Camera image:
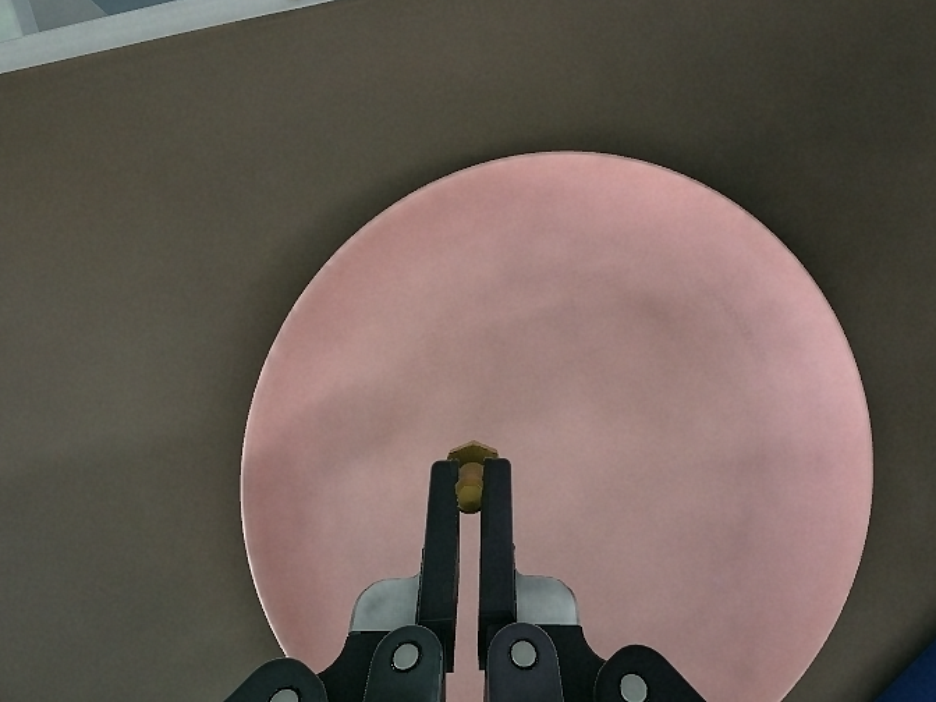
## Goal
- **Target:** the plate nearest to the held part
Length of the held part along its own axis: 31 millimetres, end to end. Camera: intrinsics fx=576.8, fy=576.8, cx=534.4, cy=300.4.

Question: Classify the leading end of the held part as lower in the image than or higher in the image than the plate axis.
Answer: higher
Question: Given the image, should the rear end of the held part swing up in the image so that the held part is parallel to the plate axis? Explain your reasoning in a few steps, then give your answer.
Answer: Leading end at [473, 472]
30 mm back along its center line: [470, 496]
If it were straight, that would be at [477, 506]
The difference has a component of 10.2 px up in the image
At about 4.68 px/mm, that's 10.2 / 4.68 = 2.2 mm
Its rear end leans asin(2.2 / 30) = 4° that way, so its leading end points down in the image
=> no
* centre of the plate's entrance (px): [583, 468]
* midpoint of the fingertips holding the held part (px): [471, 484]
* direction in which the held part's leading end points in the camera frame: [-0.08, 0.12, 0.99]
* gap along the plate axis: 18.2 mm
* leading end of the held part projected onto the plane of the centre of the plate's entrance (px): [471, 457]
